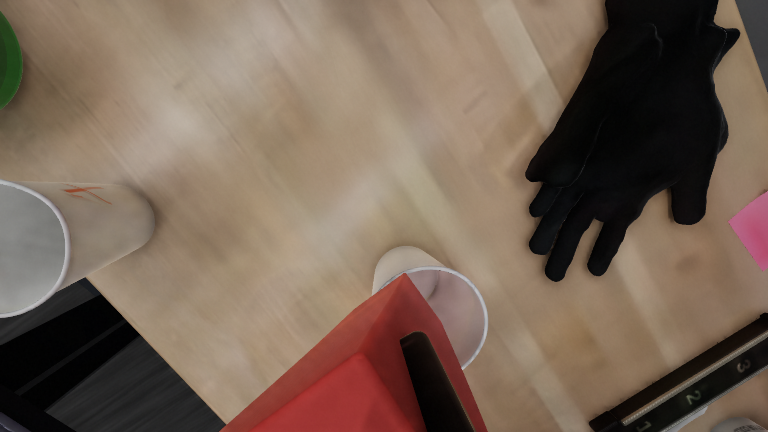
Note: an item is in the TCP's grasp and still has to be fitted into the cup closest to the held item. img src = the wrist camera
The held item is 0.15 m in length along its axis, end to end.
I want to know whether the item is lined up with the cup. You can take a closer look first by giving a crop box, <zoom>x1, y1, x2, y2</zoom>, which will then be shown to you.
<zoom>200, 112, 520, 432</zoom>
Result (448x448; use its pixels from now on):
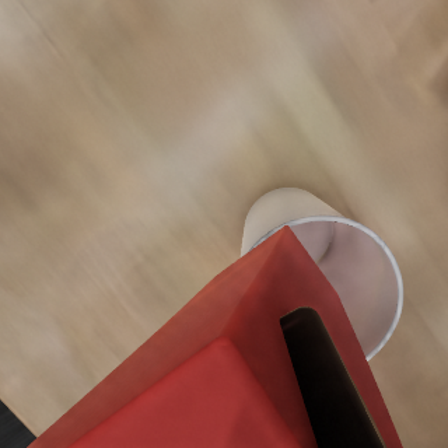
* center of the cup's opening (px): (318, 301)
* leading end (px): (276, 285)
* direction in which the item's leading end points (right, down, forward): [0.10, 0.13, 0.99]
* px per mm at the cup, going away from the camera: 2.0
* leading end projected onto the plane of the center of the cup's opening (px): (273, 274)
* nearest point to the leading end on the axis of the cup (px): (323, 313)

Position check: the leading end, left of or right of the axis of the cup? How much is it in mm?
left, 15 mm

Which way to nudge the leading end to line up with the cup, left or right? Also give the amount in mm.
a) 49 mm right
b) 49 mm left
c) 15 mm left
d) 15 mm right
d

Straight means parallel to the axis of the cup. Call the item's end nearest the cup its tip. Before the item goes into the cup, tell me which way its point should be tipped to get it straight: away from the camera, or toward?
Toward

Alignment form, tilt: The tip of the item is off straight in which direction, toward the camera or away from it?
The tip is off straight by 20° away from the camera.

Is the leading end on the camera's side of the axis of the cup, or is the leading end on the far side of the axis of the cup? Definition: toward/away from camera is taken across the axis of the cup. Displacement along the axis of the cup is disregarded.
camera's side

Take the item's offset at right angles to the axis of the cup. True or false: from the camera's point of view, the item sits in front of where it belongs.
True

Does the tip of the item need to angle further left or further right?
Further left
